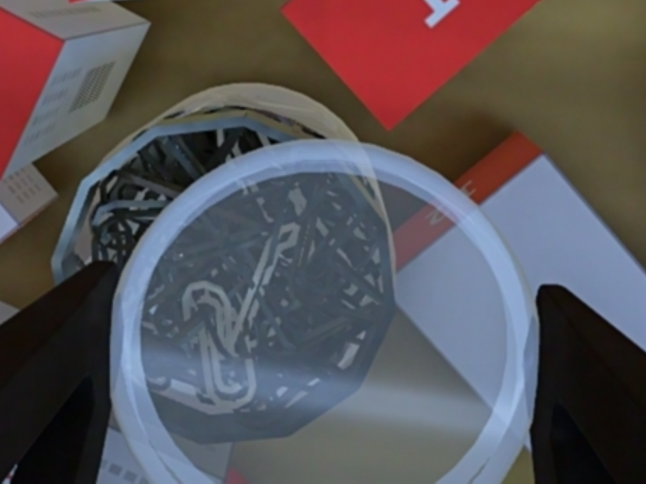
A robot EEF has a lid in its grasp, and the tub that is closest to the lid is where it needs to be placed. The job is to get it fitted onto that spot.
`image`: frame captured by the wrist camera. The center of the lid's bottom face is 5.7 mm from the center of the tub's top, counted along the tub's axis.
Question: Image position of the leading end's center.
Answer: [322, 342]

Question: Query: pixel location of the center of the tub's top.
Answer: [222, 287]

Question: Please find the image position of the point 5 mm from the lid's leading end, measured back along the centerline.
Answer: [322, 353]

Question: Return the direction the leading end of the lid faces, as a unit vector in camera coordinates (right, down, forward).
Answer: [0.04, -0.08, 1.00]

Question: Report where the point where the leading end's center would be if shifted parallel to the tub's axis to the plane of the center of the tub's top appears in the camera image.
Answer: [322, 325]

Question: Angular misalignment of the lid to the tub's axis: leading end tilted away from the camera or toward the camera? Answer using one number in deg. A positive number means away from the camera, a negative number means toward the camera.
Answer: 6

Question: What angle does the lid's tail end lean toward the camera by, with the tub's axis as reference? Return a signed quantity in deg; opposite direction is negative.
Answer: 6

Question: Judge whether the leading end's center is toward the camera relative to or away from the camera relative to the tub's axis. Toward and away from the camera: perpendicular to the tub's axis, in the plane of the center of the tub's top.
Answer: away

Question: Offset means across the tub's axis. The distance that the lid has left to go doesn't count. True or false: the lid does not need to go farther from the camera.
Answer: True
